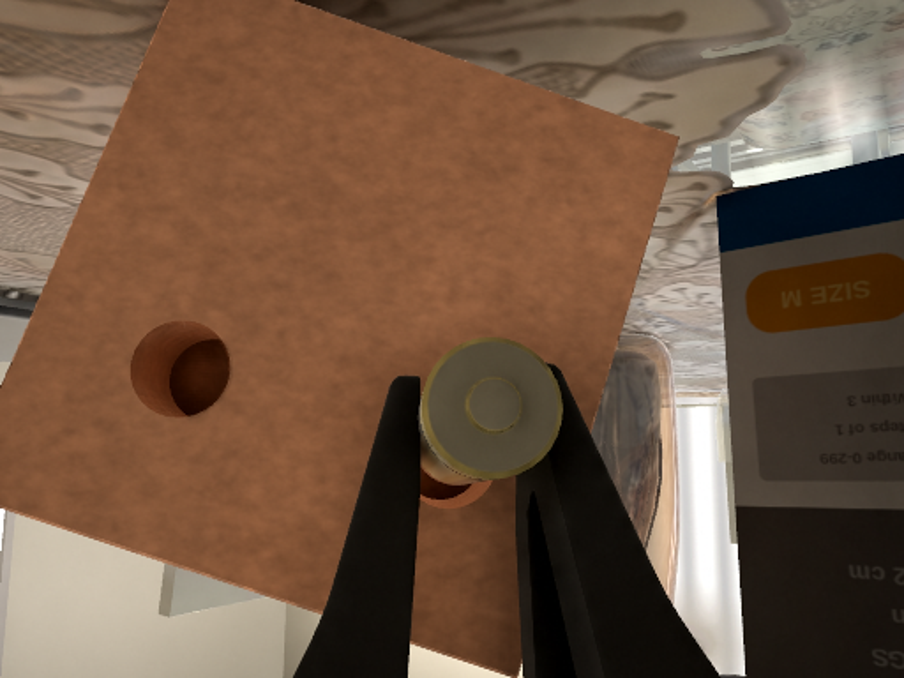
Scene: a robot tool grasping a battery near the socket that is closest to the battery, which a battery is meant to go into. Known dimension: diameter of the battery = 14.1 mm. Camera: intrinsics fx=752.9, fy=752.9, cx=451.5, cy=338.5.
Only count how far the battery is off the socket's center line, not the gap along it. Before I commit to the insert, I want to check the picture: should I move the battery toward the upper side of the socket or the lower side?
Move it toward the lower side in the picture.
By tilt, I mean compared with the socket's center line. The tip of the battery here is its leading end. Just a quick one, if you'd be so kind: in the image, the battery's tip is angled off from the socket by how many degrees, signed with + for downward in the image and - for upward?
+4°
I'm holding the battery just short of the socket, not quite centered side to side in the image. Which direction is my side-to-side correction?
Leftward.
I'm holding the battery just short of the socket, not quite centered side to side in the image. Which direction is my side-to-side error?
Rightward.
